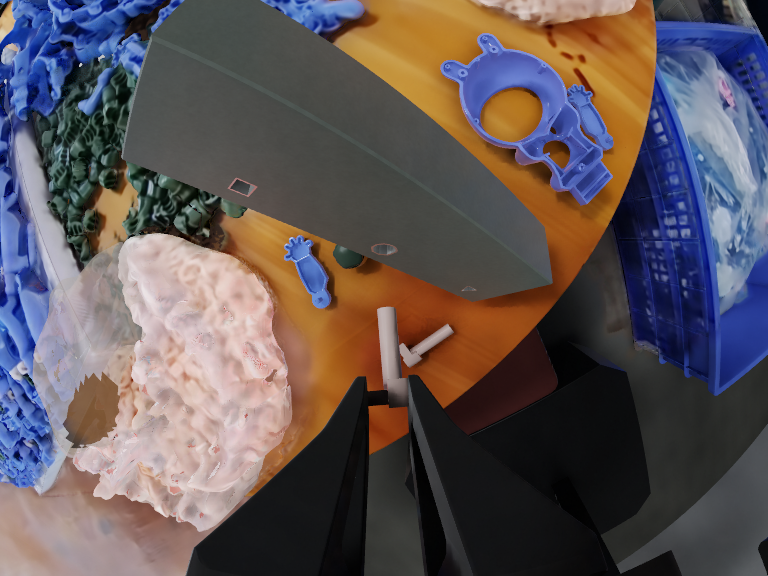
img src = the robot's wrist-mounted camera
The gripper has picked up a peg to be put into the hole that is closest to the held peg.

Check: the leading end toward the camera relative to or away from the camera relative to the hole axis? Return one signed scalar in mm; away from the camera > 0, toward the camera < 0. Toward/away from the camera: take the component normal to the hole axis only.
+2.2

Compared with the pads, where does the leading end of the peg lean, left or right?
Left

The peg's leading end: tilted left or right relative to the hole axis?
Left
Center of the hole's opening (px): (384, 249)
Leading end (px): (386, 309)
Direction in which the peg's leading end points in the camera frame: [-0.08, -0.95, 0.32]
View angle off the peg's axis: 75°
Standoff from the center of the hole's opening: 20.9 mm
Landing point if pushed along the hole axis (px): (389, 252)
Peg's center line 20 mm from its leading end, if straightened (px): (383, 368)
